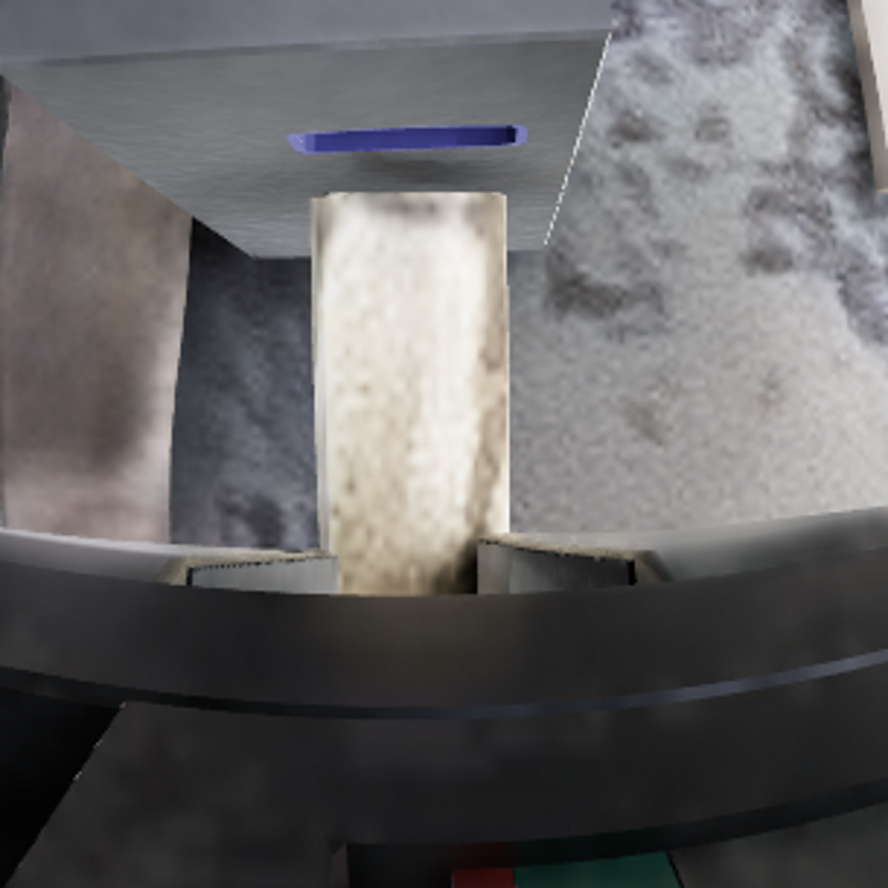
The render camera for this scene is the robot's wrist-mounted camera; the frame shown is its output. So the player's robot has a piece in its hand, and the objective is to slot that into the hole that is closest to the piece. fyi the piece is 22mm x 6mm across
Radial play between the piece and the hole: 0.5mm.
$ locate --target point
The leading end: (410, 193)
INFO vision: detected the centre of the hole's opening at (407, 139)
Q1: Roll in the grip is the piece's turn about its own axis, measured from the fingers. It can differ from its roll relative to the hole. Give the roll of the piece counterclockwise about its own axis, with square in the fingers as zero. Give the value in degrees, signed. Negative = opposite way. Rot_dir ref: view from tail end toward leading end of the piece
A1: -18
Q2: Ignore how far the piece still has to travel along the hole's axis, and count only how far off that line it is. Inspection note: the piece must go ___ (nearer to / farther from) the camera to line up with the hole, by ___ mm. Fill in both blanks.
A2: Nearer to, 8.4 mm
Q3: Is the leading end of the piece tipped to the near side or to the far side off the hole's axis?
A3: Near side
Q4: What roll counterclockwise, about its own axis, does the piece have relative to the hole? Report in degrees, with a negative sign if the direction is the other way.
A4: -23
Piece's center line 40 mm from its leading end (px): (416, 533)
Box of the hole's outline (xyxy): [297, 126, 517, 152]
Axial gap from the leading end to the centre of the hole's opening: 3.8 mm
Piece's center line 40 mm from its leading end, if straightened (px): (415, 553)
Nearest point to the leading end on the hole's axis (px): (407, 173)
